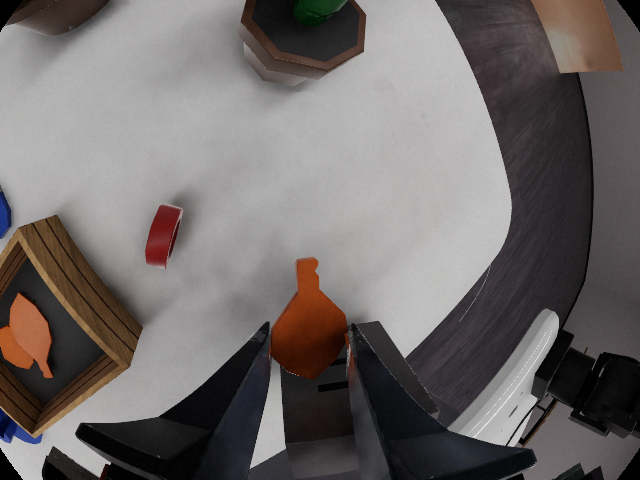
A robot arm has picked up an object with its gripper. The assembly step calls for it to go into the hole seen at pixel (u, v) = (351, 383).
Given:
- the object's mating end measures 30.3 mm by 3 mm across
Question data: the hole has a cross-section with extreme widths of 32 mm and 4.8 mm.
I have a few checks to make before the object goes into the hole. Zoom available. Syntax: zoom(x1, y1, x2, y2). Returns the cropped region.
zoom(140, 190, 400, 450)
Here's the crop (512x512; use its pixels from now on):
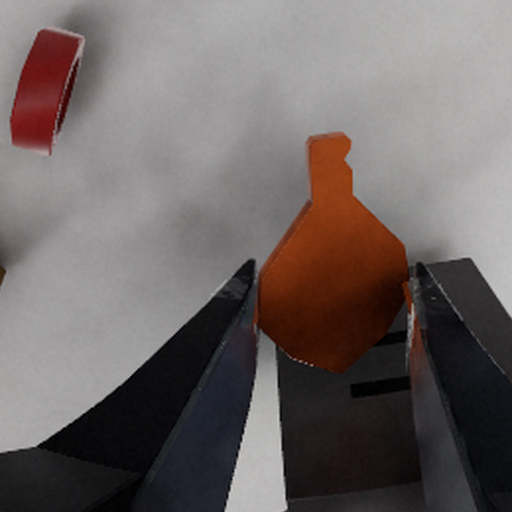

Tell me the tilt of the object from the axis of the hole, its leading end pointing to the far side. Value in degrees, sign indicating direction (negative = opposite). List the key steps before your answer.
Leading end at [339, 370]
50 mm back along its center line: [329, 174]
If it were straight, that would be at [327, 173]
The difference has a component of 1.2 px to the near side
At about 2.22 px/mm, that's 1.2 / 2.22 = 0.5 mm
Its rear end leans asin(0.5 / 50) = 1° that way, so its leading end points to the far side
=> +1

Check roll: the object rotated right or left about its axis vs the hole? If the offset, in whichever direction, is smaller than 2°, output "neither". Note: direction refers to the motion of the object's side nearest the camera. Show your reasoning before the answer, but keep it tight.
Across its leading end, its midline runs from [330, 373] to [349, 367]
Matched to the hole, that would run from [329, 371] to [349, 369]
So it's rolled about 12° right
=> Right

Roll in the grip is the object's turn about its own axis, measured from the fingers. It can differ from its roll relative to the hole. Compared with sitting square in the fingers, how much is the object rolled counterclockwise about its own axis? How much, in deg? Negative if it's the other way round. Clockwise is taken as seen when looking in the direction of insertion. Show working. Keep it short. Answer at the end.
Across its leading end, its midline runs from [330, 373] to [349, 367]
Square in the fingers, that would run from [329, 370] to [350, 370]
So it's rolled about 23° counterclockwise
=> +23

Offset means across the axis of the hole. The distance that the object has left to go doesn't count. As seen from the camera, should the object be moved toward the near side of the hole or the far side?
far

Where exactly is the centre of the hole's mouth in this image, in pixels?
[415, 381]

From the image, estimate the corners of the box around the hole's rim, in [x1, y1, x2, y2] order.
[347, 362, 481, 398]

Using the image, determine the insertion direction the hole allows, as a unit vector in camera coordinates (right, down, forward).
[0.03, 0.96, 0.26]

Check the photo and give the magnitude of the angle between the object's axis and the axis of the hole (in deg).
1
